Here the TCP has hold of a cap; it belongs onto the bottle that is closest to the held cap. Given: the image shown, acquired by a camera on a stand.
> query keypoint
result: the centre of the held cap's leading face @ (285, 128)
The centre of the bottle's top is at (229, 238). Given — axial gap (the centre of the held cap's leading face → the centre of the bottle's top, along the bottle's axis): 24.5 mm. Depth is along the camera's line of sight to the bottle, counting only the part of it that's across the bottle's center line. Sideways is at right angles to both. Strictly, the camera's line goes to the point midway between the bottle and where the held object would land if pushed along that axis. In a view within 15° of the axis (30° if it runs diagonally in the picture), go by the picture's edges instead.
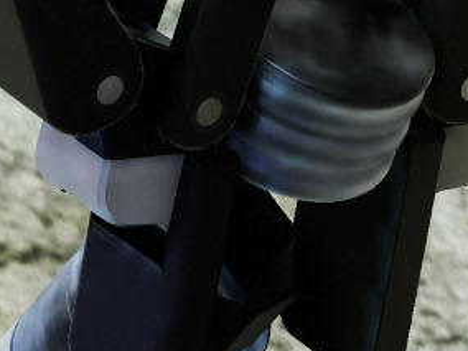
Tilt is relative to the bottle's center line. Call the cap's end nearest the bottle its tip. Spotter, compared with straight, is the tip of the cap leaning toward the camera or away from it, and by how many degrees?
Toward the camera, 8°

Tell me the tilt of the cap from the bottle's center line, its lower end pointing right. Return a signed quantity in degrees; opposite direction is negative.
14

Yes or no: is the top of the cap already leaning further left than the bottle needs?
yes

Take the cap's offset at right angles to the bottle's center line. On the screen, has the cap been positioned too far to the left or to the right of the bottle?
It has been positioned too far to the left.
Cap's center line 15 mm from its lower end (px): (323, 44)
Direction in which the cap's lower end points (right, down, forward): [-0.35, 0.71, 0.61]
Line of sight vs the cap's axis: 54°
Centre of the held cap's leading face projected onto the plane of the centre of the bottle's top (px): (201, 223)
